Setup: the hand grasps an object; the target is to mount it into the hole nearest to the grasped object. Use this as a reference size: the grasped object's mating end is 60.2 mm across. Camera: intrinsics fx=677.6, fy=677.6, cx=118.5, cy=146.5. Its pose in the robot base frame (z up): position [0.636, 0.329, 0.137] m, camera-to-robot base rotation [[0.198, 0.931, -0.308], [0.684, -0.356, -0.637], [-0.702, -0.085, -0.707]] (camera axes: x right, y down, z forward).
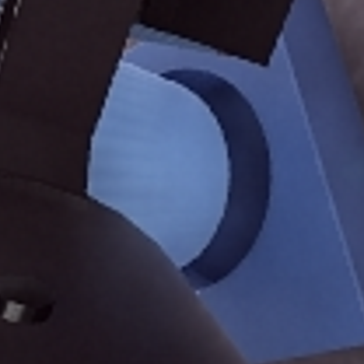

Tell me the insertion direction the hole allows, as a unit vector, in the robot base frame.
[0.00, 0.00, -1.00]
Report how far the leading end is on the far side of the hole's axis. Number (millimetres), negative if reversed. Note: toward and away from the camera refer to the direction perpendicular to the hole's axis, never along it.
5
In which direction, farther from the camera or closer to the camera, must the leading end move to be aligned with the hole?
Closer
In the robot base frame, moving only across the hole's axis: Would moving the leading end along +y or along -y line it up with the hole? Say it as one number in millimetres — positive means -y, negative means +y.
-5
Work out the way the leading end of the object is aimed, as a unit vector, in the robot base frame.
[-0.01, -0.01, -1.00]
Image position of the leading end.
(152, 177)
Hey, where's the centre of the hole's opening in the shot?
(174, 178)
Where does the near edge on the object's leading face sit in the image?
(231, 183)
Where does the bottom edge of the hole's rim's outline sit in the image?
(166, 290)
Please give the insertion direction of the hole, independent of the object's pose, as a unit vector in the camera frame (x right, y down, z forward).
[0.70, 0.08, 0.71]
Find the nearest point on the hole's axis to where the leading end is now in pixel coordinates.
(165, 178)
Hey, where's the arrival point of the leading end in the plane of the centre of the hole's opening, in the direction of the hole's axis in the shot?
(161, 178)
